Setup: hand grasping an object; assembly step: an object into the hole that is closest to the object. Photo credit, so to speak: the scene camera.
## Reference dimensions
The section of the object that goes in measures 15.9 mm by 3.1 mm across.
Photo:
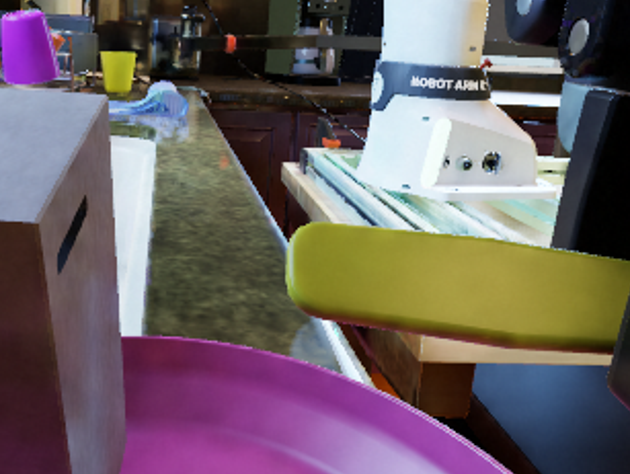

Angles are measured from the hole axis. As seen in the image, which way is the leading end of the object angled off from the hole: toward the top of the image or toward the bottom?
top
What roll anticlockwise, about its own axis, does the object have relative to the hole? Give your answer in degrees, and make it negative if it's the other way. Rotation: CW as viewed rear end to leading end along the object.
22.6
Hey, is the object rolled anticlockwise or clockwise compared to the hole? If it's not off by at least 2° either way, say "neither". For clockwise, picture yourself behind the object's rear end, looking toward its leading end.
anticlockwise
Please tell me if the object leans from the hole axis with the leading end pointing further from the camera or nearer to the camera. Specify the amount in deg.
1.7° nearer
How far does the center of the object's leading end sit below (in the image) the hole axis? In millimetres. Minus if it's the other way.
2
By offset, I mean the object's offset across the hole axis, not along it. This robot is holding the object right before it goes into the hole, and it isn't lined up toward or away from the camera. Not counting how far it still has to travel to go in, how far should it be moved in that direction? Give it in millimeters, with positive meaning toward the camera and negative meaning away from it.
-4 mm
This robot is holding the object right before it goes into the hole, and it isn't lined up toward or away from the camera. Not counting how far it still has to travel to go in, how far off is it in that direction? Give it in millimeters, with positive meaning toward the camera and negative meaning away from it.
+4 mm
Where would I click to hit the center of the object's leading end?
(286, 263)
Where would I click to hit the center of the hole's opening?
(73, 232)
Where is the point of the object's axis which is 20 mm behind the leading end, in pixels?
(432, 283)
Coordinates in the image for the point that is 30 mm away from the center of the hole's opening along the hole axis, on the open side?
(277, 246)
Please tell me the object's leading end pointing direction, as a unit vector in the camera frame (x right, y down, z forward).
[-0.99, -0.13, 0.02]
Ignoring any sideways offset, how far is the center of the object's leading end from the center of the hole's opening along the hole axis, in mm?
31 mm
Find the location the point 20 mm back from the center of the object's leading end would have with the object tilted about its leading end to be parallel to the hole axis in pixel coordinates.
(434, 274)
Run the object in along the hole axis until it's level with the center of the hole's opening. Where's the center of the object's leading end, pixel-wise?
(63, 248)
